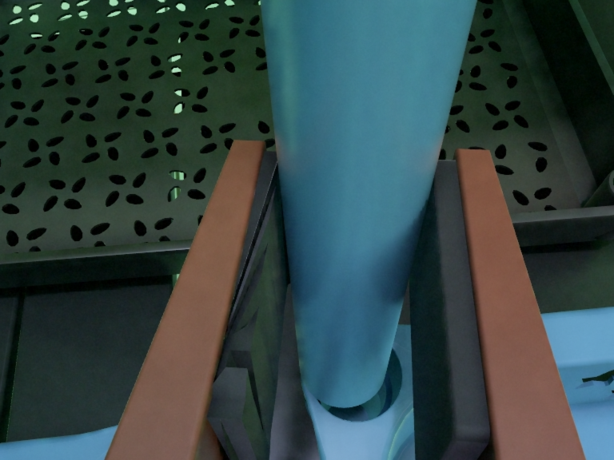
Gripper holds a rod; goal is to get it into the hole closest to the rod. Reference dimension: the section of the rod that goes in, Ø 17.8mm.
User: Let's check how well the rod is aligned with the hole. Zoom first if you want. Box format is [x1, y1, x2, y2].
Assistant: [230, 150, 540, 460]
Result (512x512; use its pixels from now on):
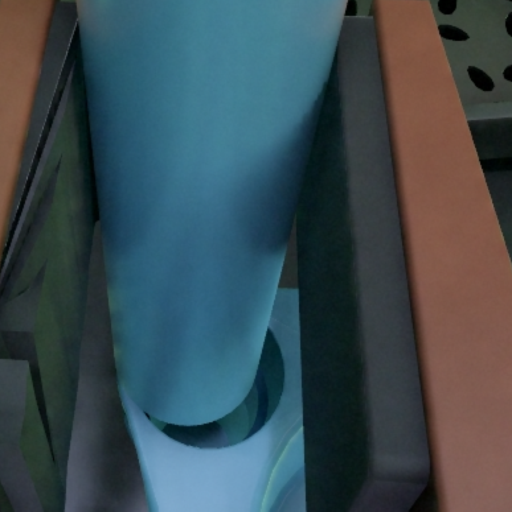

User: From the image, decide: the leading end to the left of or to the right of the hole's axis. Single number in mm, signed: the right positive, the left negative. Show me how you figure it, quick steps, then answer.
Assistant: Leading end at x=185, y=361, hole at x=207, y=367
Gap along the axis ≈ 2.7 mm
Pushed straight in, it lands at x=185, y=366
Its miss has a component of 21.9 px to the left
Scale that way ≈ 7.83 px/mm
Offset = 21.9 / 7.83 = 2.8 mm
=> -2.8

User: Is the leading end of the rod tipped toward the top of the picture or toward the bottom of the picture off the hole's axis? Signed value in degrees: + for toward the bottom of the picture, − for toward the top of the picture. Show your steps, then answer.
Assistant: Leading end at x=185, y=361
50 mm back along its center line: x=203, y=83
If it were straight, that would be at x=198, y=195
The difference has a component of 118.2 px toward the top of the picture
At about 11.25 px/mm, that's 118.2 / 11.25 = 10.5 mm
Its tail end leans asin(10.5 / 50) = 12° that way, so its leading end points toward the bottom of the picture
=> 12

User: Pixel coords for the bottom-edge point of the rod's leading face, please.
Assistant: x=188, y=430

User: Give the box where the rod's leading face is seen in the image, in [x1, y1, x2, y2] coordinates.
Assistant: [115, 299, 256, 429]

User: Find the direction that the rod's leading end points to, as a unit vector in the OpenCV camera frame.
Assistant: [0.02, 0.65, 0.76]

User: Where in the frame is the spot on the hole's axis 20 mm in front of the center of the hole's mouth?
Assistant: x=214, y=323

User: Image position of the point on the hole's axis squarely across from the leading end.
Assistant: x=207, y=362
